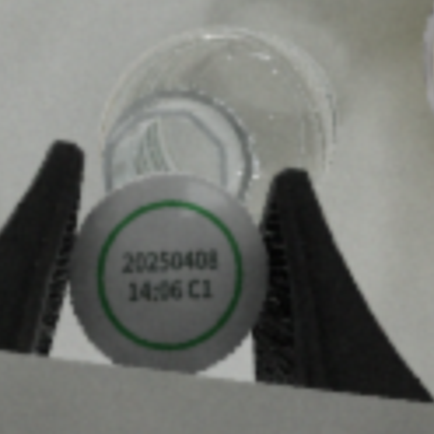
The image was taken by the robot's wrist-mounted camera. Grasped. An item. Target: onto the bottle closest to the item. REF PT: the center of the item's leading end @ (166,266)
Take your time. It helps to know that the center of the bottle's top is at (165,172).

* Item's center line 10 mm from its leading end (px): (169,272)
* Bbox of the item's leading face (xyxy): [70, 171, 259, 365]
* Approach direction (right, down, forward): [0.09, 0.05, 0.99]
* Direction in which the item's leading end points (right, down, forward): [-0.13, 0.17, 0.98]
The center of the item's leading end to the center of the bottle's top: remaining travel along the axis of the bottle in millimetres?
Unclear from nearly end-on: about 22 to 44 mm. A look from the side would settle it.
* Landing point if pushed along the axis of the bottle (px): (193,235)
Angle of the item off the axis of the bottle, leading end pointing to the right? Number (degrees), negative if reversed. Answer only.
-13
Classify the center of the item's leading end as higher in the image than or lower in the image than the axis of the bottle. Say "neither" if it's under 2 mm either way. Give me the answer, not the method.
Lower
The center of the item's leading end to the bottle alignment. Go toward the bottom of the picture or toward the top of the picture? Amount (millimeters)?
Up, 12.1 mm
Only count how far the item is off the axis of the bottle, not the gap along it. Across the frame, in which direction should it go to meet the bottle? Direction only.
left
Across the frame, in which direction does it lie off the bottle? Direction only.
right
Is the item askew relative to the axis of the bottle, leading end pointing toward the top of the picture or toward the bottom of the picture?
Down
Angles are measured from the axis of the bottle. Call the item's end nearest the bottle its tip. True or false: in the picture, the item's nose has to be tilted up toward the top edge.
True
